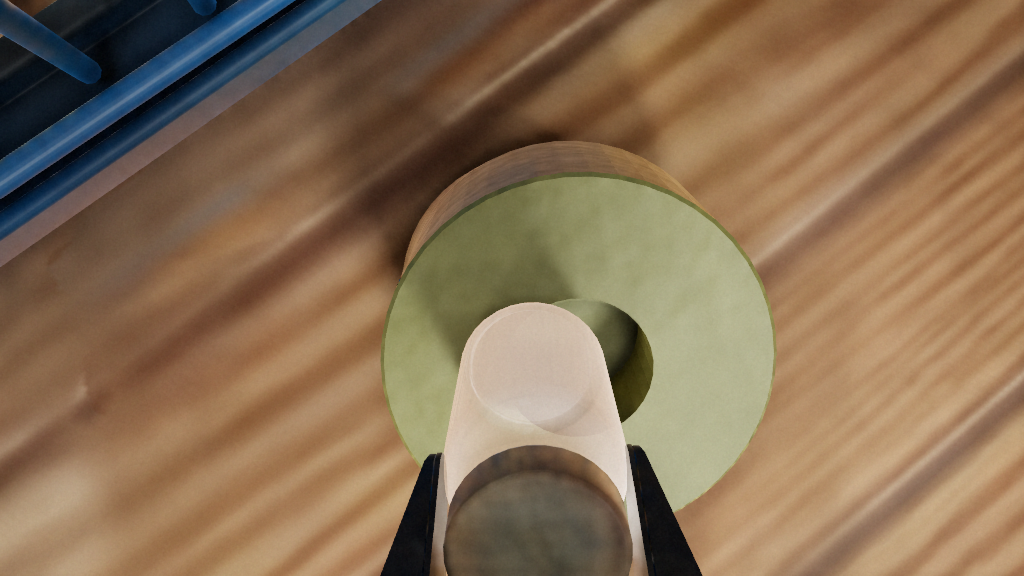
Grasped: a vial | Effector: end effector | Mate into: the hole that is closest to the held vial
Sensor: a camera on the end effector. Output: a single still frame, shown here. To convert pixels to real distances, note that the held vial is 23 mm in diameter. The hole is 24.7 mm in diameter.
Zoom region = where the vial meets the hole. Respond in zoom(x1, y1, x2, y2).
zoom(290, 160, 700, 570)
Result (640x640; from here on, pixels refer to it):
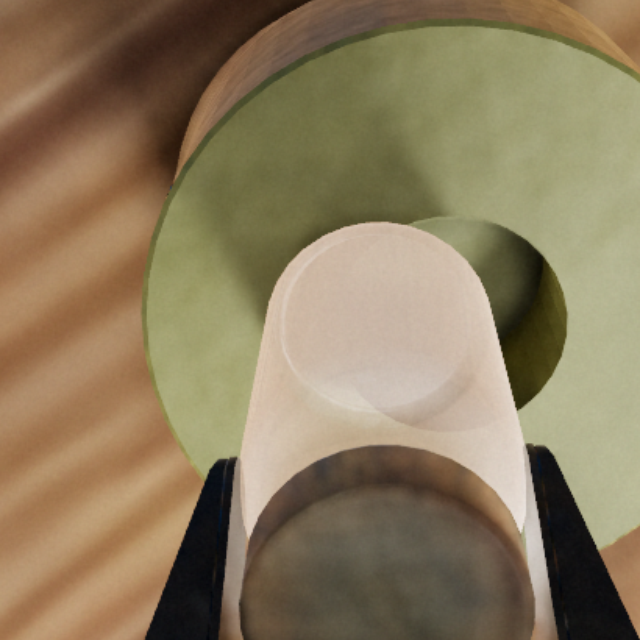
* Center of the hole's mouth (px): [450, 326]
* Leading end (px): [378, 323]
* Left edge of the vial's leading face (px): [269, 335]
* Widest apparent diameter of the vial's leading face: 220 px
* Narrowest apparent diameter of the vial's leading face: 204 px
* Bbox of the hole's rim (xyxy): [333, 216, 567, 431]
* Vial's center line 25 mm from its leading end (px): [381, 434]
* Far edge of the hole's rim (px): [462, 431]
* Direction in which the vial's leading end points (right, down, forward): [0.01, -0.29, 0.96]
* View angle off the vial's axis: 22 degrees
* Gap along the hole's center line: 2.8 mm
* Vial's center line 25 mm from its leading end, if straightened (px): [385, 439]
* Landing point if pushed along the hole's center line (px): [378, 312]
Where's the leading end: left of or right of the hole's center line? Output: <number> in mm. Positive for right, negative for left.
-7.4
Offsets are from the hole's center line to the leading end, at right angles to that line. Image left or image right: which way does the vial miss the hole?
Image left
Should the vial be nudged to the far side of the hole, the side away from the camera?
Yes
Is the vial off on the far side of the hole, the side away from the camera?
No
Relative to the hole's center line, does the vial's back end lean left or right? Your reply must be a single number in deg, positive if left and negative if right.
1
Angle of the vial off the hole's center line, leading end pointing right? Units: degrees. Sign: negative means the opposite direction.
1
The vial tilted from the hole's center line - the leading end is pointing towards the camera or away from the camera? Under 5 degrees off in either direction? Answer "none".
none
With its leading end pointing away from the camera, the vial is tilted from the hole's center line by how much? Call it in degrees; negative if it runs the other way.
1
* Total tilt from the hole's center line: 1 degree
